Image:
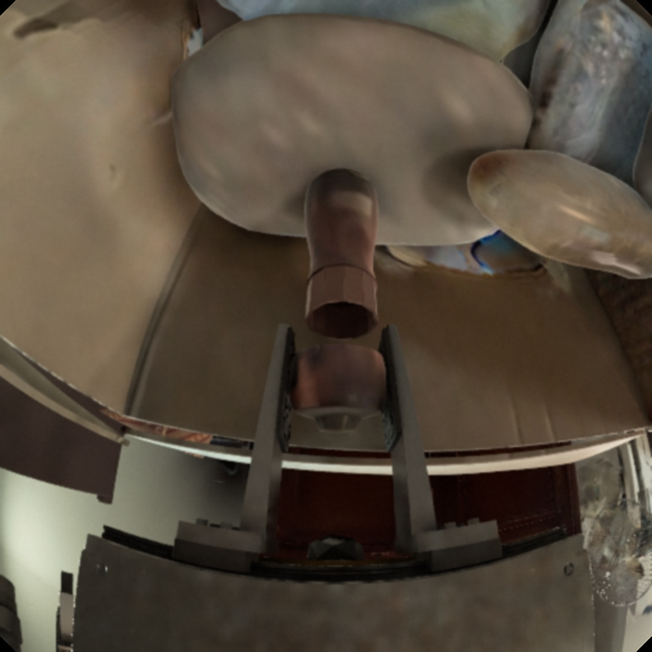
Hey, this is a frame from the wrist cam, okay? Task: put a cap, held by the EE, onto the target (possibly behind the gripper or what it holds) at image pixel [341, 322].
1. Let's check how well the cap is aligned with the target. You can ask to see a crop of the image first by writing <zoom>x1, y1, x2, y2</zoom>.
<zoom>220, 220, 420, 420</zoom>
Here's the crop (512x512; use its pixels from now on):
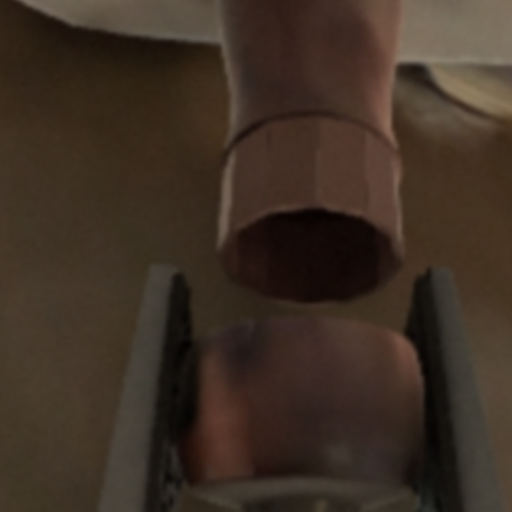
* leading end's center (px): (301, 358)
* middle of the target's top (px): (311, 260)
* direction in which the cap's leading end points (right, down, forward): [0.02, -0.90, 0.43]
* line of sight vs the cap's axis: 71°
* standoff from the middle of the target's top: 21 mm
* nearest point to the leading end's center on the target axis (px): (310, 364)

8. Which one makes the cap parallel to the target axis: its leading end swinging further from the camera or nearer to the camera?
further

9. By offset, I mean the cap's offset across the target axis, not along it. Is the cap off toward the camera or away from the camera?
toward the camera
